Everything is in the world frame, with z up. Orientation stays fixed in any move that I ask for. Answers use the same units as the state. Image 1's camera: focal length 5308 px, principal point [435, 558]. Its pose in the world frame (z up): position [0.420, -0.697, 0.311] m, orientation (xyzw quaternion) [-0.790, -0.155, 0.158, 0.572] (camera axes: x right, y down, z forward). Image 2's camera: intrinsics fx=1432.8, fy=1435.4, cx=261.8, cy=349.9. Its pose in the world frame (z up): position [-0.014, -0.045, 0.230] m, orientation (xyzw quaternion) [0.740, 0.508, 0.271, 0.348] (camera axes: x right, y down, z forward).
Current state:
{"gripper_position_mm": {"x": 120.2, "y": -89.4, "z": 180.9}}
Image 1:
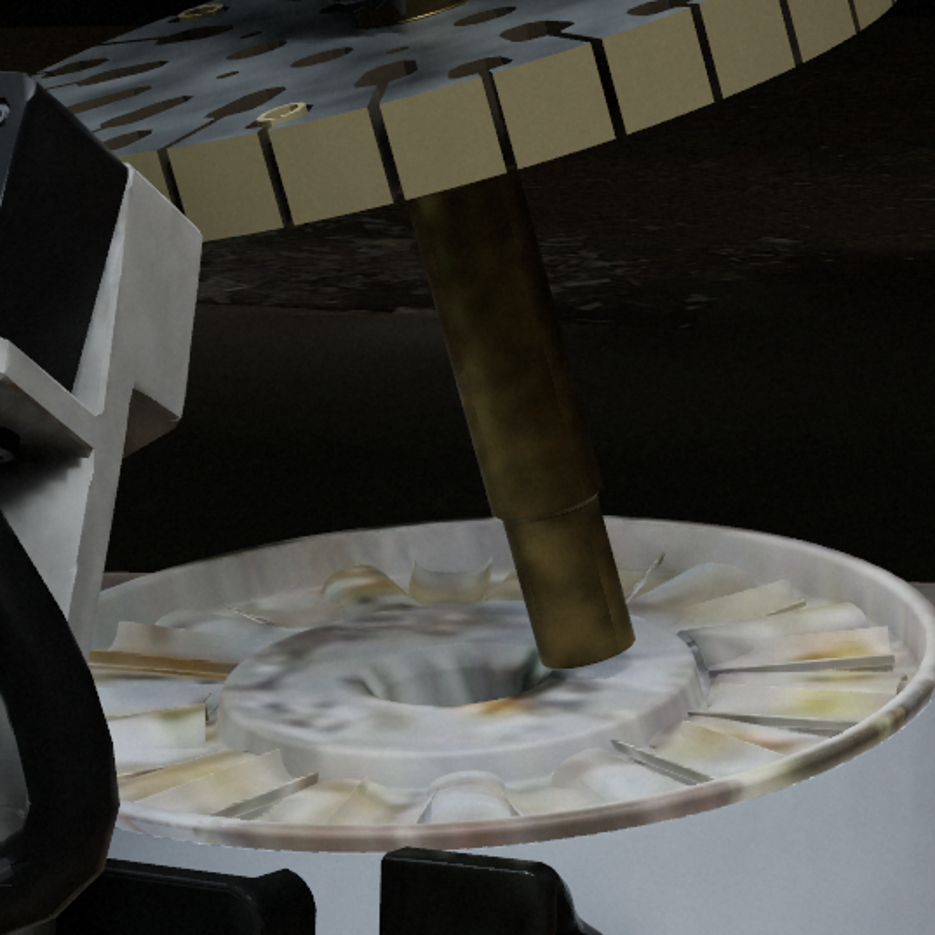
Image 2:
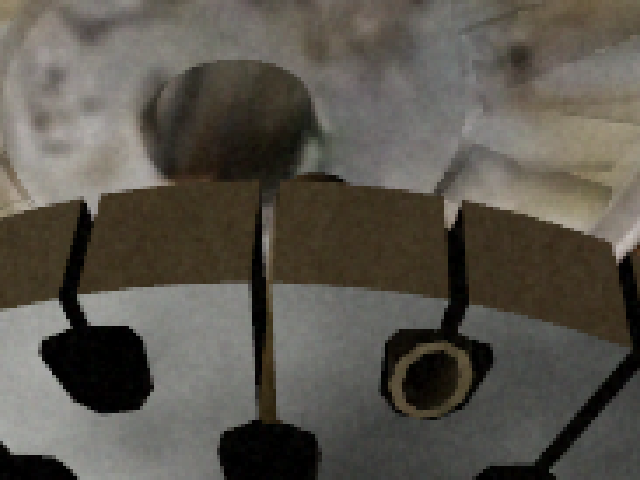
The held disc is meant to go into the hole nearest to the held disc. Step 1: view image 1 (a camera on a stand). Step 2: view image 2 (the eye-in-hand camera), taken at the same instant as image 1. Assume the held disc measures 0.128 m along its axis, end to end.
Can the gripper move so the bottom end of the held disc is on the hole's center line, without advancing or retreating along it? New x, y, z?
{"x": 103.5, "y": -95.8, "z": 180.9}
